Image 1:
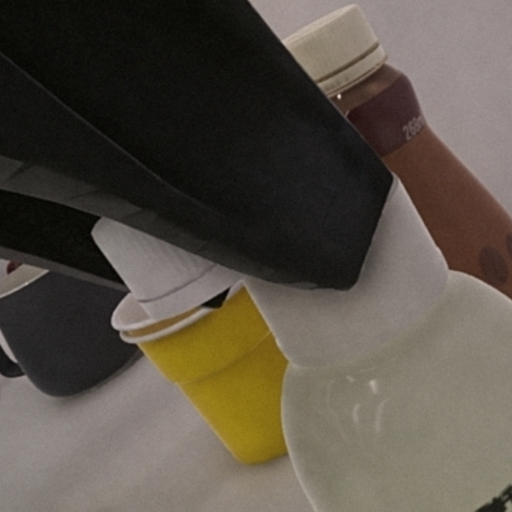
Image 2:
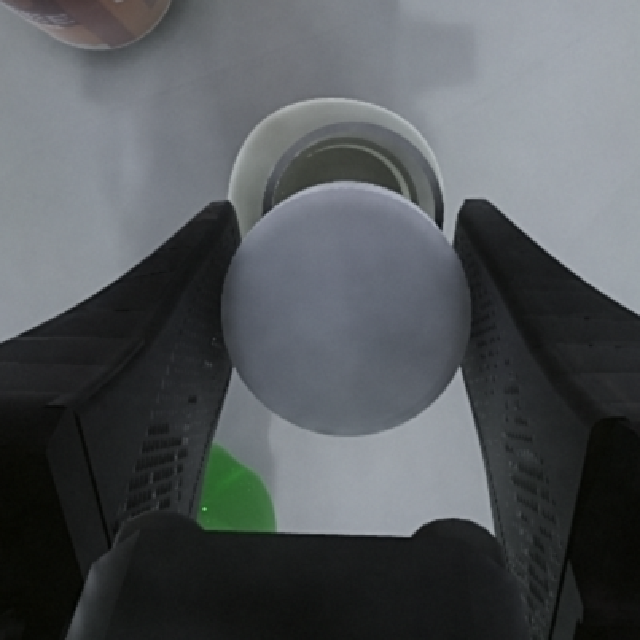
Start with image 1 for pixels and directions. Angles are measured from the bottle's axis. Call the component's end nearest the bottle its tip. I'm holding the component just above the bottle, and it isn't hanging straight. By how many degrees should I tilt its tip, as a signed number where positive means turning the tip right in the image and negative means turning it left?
-5°

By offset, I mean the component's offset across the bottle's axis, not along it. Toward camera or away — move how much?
5.2 mm away from the camera.

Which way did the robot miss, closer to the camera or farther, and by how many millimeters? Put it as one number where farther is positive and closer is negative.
-5.2 mm

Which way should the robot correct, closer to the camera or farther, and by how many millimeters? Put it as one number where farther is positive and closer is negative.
+5.2 mm

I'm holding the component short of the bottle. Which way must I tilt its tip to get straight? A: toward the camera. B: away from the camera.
B

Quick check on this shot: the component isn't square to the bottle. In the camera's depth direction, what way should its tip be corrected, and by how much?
Away from the camera, 4°

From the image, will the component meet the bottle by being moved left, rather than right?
No
